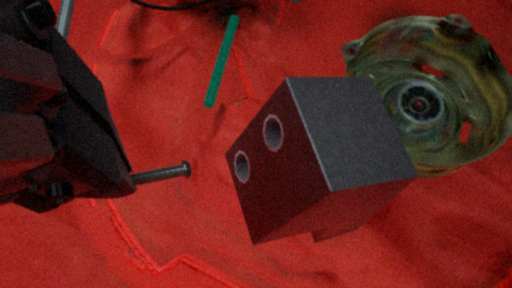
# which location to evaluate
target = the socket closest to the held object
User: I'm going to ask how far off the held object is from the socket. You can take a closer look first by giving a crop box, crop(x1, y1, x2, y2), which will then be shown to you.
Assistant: crop(90, 100, 250, 260)
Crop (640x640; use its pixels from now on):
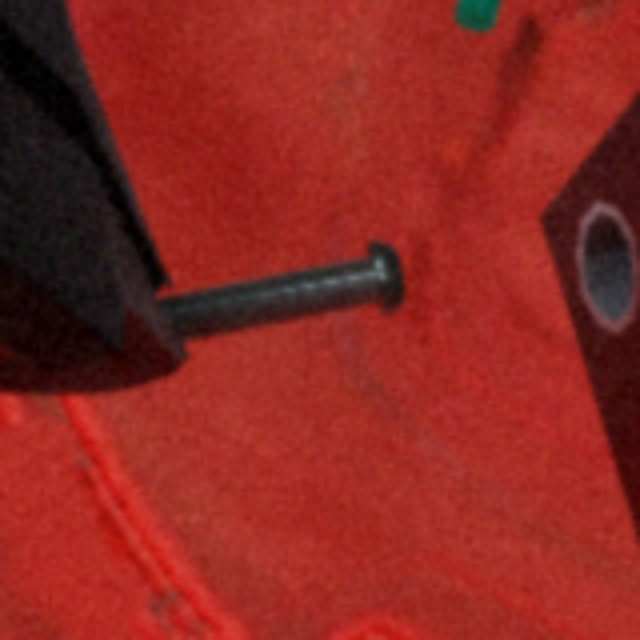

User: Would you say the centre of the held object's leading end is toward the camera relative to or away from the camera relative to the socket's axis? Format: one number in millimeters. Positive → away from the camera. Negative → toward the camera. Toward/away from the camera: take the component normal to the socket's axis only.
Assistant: 0.4
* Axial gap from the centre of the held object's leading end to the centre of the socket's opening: 19.0 mm

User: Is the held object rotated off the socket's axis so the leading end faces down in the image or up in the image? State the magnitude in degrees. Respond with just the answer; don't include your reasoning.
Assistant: Up, 4.7°
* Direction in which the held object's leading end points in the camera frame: [0.94, -0.18, 0.29]

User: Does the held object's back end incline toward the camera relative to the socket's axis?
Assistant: No
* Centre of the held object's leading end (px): (403, 273)
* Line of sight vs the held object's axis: 82.7°
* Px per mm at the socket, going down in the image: 11.2
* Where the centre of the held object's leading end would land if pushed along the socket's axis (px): (603, 249)
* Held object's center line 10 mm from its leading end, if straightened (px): (286, 287)
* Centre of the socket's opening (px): (607, 267)
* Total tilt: 14.6°
